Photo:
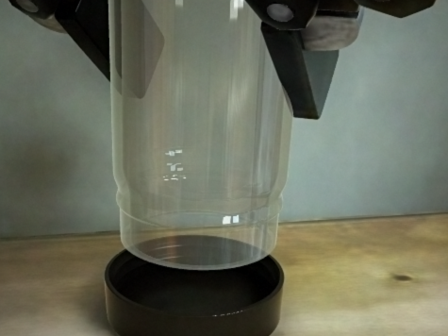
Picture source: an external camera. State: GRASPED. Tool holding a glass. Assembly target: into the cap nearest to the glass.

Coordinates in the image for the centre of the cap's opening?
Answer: [194, 269]
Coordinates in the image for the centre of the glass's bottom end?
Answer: [198, 235]
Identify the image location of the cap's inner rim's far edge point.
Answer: [195, 235]
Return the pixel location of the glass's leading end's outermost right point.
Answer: [275, 238]
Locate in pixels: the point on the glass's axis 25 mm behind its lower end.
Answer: [201, 151]
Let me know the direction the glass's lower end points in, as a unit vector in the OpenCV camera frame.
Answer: [-0.03, 0.93, 0.36]
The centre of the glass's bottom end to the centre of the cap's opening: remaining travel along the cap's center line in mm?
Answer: 8 mm
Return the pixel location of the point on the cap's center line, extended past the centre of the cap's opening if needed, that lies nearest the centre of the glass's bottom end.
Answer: [195, 244]
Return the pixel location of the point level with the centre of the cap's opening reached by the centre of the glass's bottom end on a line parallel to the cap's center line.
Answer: [198, 259]
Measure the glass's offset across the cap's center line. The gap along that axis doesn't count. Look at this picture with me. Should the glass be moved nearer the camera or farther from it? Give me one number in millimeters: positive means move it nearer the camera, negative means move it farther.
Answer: +6 mm
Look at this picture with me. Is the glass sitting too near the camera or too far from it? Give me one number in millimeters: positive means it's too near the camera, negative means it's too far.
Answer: -6 mm
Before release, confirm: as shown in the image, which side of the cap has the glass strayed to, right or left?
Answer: Right
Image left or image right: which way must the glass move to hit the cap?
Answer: Image left
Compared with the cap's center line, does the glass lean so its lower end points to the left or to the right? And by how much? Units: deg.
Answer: left, 1°
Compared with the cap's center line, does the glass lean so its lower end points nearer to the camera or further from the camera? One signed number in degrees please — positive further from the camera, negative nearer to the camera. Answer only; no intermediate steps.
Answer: 0
